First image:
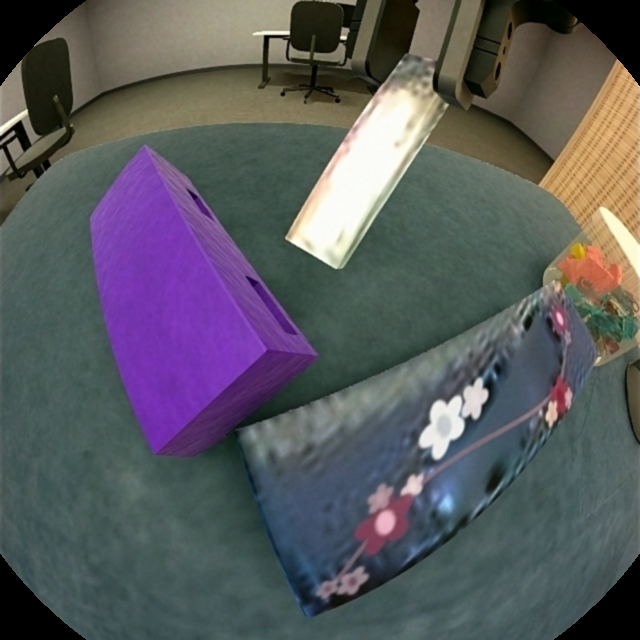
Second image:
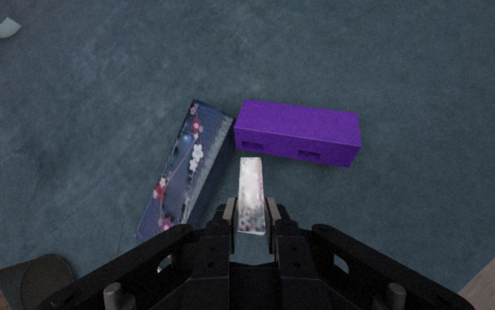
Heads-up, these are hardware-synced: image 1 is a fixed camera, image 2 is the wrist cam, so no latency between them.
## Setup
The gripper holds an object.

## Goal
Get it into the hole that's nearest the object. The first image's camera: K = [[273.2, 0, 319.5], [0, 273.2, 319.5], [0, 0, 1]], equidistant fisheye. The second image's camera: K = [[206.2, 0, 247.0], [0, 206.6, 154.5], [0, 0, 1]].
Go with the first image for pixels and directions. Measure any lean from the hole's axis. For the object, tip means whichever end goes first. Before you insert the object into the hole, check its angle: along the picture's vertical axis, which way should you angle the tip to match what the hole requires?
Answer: Up

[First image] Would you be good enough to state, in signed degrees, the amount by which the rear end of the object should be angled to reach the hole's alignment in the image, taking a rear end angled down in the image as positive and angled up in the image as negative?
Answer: +18°

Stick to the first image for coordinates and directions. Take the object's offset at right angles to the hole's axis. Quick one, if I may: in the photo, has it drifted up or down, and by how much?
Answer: Up, 2.1 mm

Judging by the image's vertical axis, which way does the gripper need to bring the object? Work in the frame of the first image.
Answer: Down

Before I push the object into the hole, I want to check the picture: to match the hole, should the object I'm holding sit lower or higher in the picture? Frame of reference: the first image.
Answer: lower

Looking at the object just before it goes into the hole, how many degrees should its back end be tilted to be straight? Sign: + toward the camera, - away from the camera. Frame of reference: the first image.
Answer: -5°

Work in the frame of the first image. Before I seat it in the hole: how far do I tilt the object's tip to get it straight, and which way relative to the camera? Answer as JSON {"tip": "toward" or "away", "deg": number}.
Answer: {"tip": "toward", "deg": 5}

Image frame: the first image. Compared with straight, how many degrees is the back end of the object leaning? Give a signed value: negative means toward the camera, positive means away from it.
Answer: -5°
